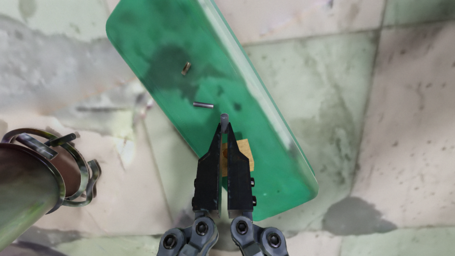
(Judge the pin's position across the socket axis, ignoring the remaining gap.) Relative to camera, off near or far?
Far
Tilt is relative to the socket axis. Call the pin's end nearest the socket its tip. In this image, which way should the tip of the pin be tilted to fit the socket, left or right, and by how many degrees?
Right, 5 degrees
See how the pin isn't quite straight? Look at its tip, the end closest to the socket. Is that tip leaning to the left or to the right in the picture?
Left
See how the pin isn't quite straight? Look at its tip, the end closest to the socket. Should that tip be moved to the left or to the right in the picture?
Right
